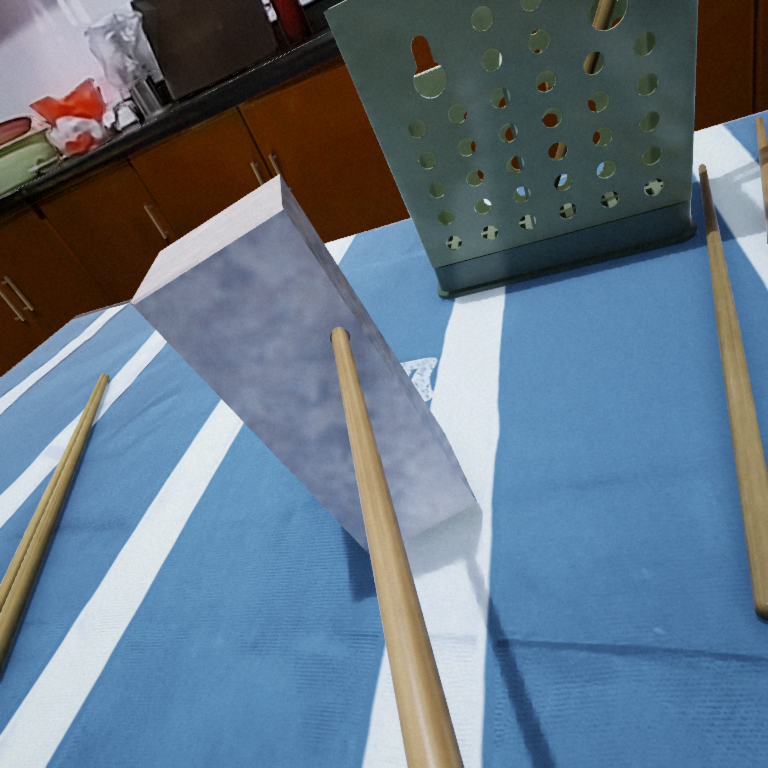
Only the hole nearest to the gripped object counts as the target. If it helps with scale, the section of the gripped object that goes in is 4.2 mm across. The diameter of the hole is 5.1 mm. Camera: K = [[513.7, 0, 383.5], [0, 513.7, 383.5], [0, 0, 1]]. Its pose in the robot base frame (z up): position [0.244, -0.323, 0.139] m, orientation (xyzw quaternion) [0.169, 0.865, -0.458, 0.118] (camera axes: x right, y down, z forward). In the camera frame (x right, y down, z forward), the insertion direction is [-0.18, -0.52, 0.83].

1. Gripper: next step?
Tilt the gripped object's back end 3.2 deg nearer to the camera, pivoting on its leading end. Move the gripped object 3 mm further from the camera. Then push it straight in.
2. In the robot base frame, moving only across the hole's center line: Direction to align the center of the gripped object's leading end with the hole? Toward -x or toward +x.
+x
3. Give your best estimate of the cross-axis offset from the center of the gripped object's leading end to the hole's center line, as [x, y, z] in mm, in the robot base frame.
[0.6, 0.0, -3.2]
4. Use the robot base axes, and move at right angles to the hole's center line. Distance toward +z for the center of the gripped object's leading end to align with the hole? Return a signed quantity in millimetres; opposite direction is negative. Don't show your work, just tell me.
-3
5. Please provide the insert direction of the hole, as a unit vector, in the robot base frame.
[0.00, -1.00, 0.00]
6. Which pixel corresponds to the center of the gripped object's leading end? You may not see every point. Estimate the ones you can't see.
(338, 331)
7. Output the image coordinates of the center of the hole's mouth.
(340, 337)
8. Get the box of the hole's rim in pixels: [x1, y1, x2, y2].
[329, 328, 350, 346]
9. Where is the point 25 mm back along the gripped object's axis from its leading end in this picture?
(351, 391)
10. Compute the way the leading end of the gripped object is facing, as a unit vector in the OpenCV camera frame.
[-0.18, -0.57, 0.80]
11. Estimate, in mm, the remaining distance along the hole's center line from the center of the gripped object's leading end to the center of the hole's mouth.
3 mm
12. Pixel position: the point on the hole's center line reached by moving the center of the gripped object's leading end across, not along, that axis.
(341, 342)
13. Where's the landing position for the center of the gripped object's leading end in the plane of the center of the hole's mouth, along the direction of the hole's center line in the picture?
(337, 326)
